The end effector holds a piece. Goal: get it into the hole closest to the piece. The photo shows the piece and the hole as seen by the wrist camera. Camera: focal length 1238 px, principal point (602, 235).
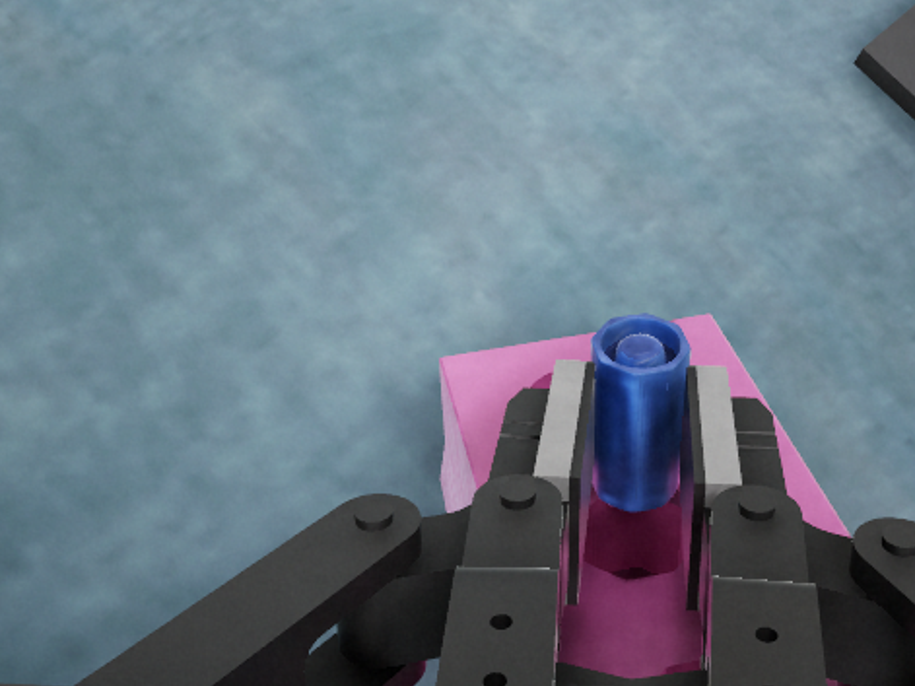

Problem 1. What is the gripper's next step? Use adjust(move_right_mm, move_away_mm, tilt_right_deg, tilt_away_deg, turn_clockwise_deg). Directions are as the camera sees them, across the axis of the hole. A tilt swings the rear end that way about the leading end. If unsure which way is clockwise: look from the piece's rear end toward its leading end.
adjust(0.2, -11.5, -1, 2, 0)
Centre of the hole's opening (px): (634, 533)
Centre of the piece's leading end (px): (634, 481)
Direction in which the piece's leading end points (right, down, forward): [-0.02, 0.84, 0.54]
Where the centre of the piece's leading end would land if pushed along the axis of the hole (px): (634, 487)
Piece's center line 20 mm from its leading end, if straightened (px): (637, 392)
